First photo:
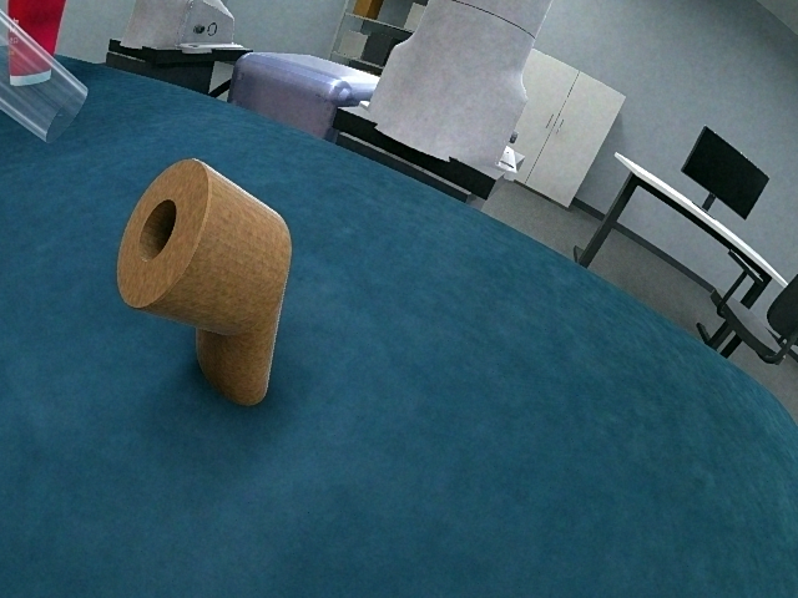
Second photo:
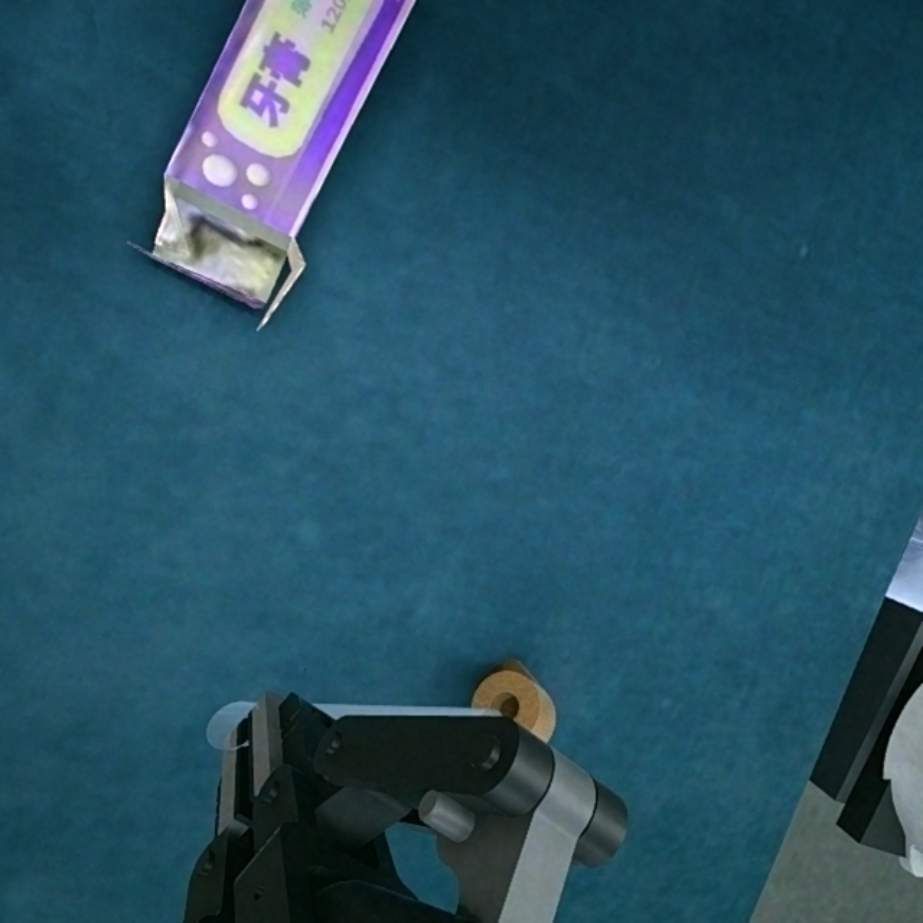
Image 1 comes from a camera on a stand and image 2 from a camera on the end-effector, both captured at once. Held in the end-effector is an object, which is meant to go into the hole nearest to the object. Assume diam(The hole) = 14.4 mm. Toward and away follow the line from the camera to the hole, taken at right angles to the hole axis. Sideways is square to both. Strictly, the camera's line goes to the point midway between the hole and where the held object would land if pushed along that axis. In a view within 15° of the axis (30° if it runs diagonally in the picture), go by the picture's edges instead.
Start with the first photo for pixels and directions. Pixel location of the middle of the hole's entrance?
(156,229)
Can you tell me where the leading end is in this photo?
(65,114)
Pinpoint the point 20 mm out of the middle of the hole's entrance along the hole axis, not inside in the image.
(80,192)
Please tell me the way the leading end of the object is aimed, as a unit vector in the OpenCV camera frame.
[0.21, 0.27, 0.94]
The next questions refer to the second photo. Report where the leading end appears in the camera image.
(491,721)
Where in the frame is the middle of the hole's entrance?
(504,707)
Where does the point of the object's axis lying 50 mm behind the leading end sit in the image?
(447,721)
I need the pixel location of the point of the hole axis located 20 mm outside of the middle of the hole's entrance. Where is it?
(490,698)
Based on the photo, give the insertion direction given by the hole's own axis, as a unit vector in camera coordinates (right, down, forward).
[0.37, 0.46, 0.81]
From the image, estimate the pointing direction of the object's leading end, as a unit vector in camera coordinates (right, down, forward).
[0.38, 0.29, 0.88]
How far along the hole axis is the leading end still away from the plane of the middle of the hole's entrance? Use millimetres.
31.8 mm
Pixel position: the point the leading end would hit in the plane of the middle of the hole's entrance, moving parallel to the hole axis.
(514,734)
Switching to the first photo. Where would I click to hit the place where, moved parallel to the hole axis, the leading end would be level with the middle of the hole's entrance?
(196,193)
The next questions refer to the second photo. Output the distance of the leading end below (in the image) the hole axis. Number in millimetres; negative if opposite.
8.5
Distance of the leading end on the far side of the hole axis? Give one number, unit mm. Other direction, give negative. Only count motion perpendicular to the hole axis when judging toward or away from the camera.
-10.7
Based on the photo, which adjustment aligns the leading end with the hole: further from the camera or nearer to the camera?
further
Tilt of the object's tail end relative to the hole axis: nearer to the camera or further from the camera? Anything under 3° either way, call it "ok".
nearer
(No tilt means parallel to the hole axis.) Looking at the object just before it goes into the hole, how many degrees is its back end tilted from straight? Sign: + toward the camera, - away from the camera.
+5.2°
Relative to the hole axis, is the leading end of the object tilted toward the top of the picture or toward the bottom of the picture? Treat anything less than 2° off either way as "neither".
up
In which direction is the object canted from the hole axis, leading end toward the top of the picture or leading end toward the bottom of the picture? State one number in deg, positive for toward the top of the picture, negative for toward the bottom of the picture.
9.6
